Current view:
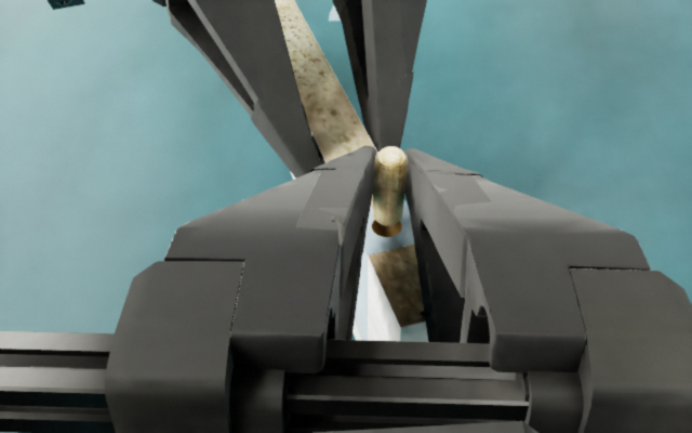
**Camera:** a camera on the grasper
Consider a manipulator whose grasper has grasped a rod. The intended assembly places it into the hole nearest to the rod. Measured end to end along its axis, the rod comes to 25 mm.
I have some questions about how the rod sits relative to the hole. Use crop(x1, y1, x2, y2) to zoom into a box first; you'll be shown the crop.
crop(310, 110, 480, 280)
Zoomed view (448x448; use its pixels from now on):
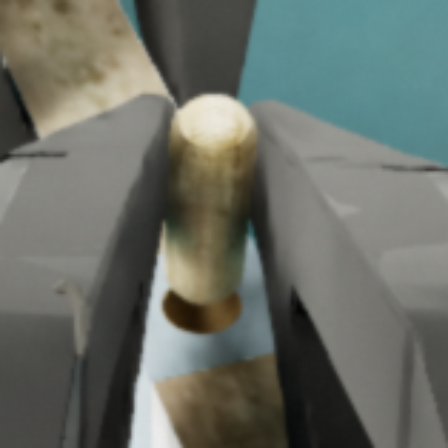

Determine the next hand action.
Swing the rod's rear end 2° left and 12° farther from the camera, pivoting on its bottom. Move the rod 0.21 cm closer to the camera. Then guide it straight in.

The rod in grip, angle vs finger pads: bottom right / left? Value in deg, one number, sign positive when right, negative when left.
0

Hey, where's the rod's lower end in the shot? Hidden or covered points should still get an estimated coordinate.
(203, 278)

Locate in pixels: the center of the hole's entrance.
(201, 305)

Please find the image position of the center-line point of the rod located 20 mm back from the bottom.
(212, 154)

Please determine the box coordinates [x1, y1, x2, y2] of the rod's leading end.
[163, 246, 242, 311]

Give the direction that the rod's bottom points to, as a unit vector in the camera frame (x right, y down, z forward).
[0.01, 0.57, 0.82]

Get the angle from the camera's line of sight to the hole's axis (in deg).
46°

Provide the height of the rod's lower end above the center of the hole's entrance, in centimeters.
0.18 cm

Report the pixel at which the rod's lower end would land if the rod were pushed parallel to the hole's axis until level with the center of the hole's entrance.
(203, 291)

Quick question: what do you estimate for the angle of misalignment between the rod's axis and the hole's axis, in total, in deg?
12°
